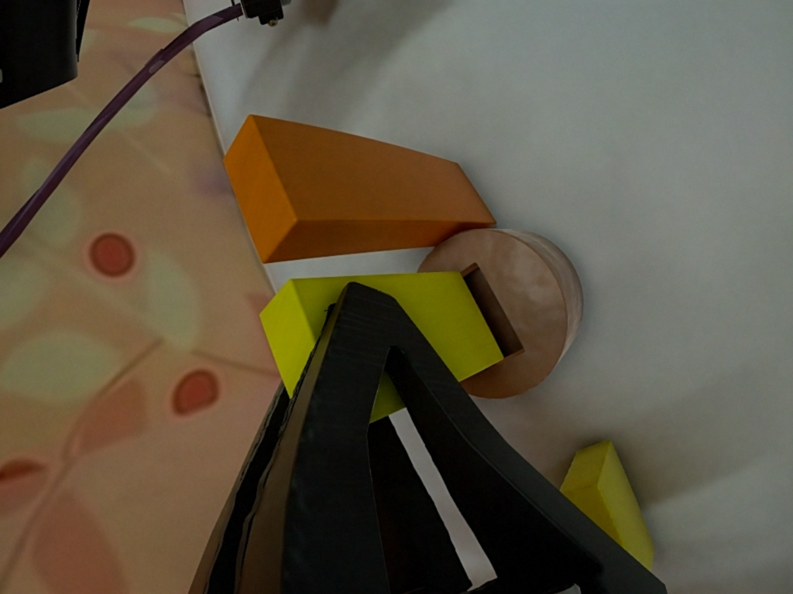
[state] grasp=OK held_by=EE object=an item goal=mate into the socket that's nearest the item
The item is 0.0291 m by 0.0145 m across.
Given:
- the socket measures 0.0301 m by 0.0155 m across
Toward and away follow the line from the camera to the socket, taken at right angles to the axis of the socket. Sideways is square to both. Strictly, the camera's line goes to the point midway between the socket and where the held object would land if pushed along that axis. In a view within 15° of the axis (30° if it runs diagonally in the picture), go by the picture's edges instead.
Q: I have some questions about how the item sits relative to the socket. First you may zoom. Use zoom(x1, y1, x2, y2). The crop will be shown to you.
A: zoom(240, 180, 570, 510)
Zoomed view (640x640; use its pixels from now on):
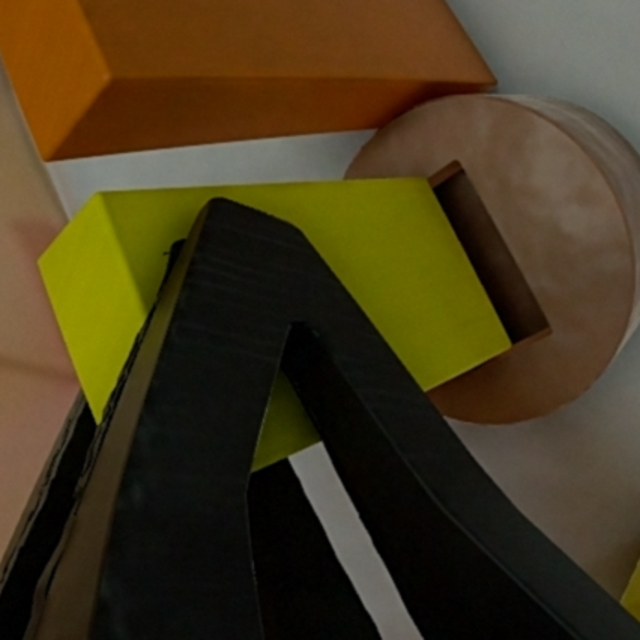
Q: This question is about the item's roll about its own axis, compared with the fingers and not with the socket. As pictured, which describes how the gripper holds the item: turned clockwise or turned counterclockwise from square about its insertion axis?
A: It's held turned clockwise from square.
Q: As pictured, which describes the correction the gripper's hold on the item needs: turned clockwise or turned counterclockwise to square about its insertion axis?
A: It needs to be turned counterclockwise.
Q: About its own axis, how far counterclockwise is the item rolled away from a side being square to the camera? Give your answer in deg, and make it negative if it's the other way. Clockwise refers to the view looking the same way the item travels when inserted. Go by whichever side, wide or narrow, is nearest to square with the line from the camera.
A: 14
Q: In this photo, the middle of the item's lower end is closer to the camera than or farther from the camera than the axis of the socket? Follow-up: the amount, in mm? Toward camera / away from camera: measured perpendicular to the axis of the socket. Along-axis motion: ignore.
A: farther, 5 mm
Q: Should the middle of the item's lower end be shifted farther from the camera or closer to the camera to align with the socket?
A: closer
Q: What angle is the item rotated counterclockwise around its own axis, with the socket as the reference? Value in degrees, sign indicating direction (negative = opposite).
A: 1
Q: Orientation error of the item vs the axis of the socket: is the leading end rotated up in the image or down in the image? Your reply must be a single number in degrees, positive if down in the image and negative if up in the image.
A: 5
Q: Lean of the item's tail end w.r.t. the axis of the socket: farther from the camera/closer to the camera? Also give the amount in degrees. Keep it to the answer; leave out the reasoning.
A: farther, 1 degree
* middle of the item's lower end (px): [434, 280]
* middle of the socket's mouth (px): [466, 267]
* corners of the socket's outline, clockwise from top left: [384, 207], [457, 157], [554, 333], [473, 371]
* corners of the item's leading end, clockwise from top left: [361, 221], [426, 175], [514, 345], [441, 383]
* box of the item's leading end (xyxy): [361, 175, 514, 383]
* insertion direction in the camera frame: [0.60, -0.15, 0.78]
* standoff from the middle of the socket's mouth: 3 mm
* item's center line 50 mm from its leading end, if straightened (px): [205, 386]
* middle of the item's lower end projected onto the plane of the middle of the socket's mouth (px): [442, 277]
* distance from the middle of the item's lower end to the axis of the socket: 5 mm
